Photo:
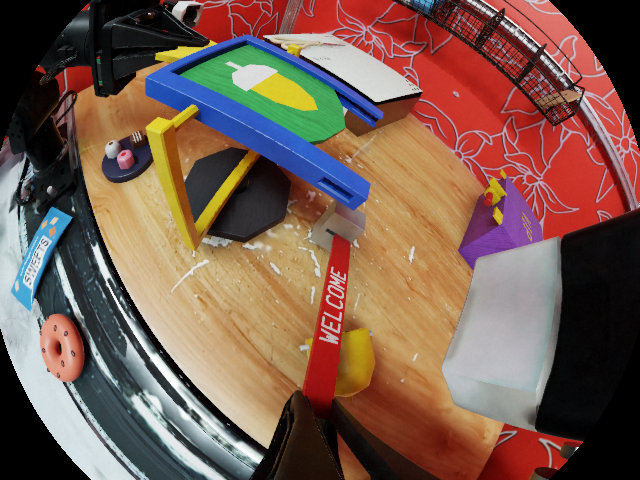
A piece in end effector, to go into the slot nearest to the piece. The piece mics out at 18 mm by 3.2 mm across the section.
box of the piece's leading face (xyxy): [334, 232, 350, 242]
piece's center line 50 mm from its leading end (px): (337, 275)
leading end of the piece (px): (342, 237)
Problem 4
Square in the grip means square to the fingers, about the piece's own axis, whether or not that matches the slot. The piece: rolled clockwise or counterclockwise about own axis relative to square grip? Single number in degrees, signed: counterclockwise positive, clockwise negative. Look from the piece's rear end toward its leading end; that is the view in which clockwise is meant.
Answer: -5
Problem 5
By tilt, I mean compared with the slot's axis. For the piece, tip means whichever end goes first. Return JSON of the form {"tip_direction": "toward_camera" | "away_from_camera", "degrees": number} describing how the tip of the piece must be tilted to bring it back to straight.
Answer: {"tip_direction": "toward_camera", "degrees": 7}
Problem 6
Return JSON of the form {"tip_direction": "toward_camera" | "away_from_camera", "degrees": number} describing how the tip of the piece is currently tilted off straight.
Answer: {"tip_direction": "away_from_camera", "degrees": 7}
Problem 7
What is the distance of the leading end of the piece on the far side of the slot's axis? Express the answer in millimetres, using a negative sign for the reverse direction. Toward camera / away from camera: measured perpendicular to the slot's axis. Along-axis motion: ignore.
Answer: -1.3
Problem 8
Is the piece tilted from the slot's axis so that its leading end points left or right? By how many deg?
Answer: left, 1 deg
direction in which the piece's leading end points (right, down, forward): [0.15, -0.58, 0.80]
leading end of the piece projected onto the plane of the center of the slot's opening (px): (342, 235)
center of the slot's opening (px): (334, 234)
